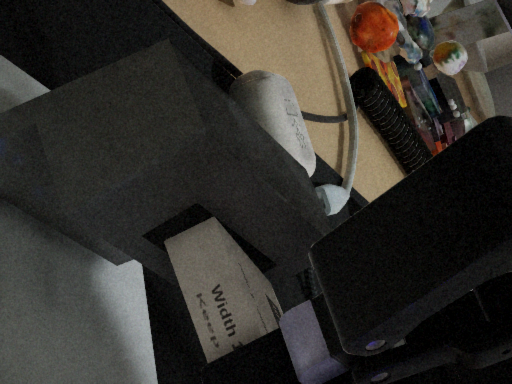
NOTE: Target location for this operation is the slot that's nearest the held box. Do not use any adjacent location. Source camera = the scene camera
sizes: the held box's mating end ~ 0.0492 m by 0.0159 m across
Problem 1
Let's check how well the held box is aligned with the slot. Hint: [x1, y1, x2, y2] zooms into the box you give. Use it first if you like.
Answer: [80, 140, 320, 380]
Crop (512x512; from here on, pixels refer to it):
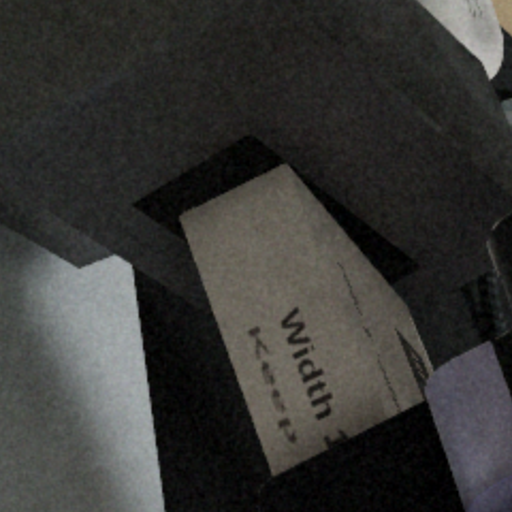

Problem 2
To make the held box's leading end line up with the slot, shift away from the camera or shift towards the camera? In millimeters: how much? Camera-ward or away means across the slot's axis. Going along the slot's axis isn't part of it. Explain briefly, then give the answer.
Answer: Leading end at [298, 261], slot at [284, 237]
Gap along the axis ≈ 2.7 mm
Pushed straight in, it lands at [292, 245]
Its miss has a component of 10.4 px away from the camera
Scale that way ≈ 3.73 px/mm
Offset = 10.4 / 3.73 = 2.8 mm
Answer: towards, 2.8 mm

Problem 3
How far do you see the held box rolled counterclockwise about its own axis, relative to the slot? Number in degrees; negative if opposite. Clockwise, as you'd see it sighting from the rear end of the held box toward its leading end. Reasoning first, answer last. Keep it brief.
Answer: Across its leading end, its midline runs from [247, 286] to [349, 235]
Matched to the slot, that would run from [250, 289] to [346, 233]
So it's rolled about 7° clockwise
Answer: -7

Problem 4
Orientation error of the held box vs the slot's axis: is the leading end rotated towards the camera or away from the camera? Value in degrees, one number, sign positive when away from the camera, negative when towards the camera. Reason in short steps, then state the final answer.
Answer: Leading end at [298, 261]
20 mm back along its center line: [345, 384]
If it were straight, that would be at [345, 383]
The difference has a component of 0.4 px away from the camera
At about 3.48 px/mm, that's 0.4 / 3.48 = 0.1 mm
Its rear end leans asin(0.1 / 20) = 0° that way
Answer: 0
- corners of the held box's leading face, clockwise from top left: [177, 214], [285, 160], [406, 303], [309, 351]
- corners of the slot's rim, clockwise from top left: [130, 204], [249, 133], [422, 267], [314, 329]
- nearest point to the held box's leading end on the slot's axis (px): [290, 253]
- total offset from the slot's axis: 2.8 mm
